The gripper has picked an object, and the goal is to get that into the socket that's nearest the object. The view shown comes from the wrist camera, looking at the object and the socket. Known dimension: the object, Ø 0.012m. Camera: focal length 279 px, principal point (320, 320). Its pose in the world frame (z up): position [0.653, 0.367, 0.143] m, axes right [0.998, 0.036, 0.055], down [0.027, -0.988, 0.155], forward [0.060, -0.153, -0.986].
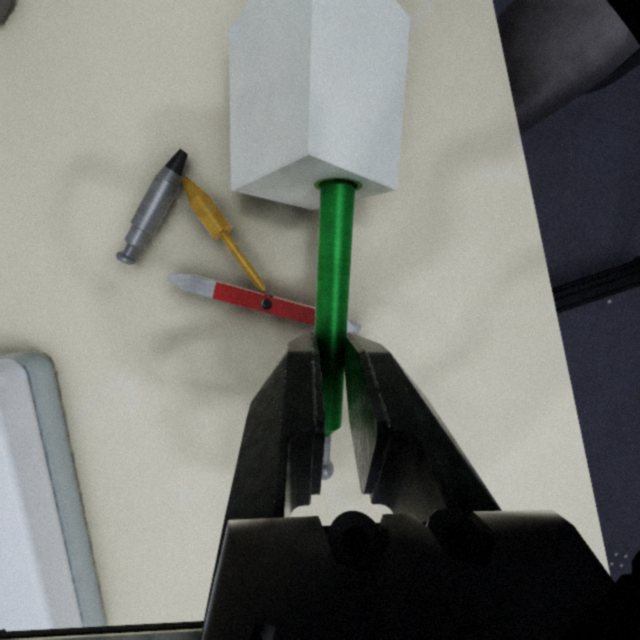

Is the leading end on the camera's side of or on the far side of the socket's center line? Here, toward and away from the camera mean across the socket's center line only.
Camera's side
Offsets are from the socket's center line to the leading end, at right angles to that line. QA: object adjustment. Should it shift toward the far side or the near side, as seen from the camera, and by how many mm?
Far side, 2.6 mm
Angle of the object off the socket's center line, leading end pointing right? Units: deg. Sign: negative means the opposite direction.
0
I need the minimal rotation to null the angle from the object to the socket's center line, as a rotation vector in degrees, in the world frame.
[1, 0, 0]
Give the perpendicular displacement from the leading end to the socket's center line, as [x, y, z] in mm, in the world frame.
[0.3, 0.0, -2.6]
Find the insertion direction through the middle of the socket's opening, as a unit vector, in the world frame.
[0.00, 1.00, 0.00]
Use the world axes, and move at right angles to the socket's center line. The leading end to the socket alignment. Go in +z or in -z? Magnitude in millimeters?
2.6 mm -z
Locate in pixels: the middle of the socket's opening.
(337, 185)
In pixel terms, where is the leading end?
(337, 186)
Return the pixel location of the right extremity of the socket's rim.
(357, 186)
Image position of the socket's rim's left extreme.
(318, 185)
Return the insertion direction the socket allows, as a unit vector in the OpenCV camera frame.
[0.04, -0.99, -0.15]
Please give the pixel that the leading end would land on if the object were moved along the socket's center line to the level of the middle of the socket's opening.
(337, 183)
